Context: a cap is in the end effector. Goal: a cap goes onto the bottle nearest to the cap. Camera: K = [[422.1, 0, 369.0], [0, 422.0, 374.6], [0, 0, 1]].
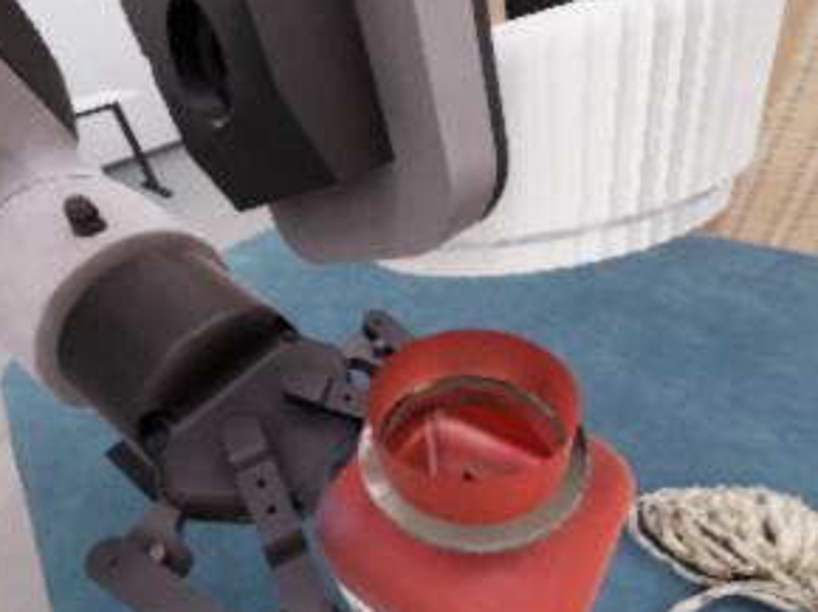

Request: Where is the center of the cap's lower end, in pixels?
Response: [521, 215]
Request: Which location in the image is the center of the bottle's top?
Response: [467, 438]
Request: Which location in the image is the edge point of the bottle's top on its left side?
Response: [359, 431]
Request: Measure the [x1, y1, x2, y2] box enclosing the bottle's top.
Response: [357, 363, 592, 549]
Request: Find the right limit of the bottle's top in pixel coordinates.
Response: [591, 446]
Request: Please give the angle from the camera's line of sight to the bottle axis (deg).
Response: 38
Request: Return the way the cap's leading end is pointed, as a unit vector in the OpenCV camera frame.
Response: [0.23, 0.83, 0.51]
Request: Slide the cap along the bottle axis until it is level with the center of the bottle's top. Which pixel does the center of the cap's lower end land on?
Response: [505, 435]
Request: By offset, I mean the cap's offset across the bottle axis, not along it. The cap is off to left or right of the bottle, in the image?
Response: Right
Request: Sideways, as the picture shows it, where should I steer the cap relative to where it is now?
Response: Further left
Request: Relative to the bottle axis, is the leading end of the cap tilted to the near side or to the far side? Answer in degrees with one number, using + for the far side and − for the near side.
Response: -10
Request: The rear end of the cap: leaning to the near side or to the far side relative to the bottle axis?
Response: Far side
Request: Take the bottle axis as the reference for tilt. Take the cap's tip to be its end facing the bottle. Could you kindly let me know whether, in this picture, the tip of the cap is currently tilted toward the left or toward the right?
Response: The tip is tilted toward the right.
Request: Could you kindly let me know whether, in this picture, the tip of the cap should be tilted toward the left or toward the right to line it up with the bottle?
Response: The tip should be tilted toward the left.
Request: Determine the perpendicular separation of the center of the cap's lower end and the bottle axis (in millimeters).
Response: 7.1
